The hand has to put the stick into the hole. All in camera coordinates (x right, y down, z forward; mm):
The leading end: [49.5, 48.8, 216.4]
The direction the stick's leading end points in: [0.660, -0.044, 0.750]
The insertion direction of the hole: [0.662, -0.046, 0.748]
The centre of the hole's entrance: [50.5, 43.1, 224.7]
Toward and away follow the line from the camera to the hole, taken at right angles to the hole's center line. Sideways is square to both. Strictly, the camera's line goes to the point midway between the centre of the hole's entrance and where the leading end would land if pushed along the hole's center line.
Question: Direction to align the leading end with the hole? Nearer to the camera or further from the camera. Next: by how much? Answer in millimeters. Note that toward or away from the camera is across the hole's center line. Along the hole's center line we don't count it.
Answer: further, 2 mm

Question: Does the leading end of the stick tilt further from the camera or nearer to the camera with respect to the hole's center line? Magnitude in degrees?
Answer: further, 0.2°

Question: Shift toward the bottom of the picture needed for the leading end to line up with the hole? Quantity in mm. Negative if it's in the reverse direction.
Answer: -7
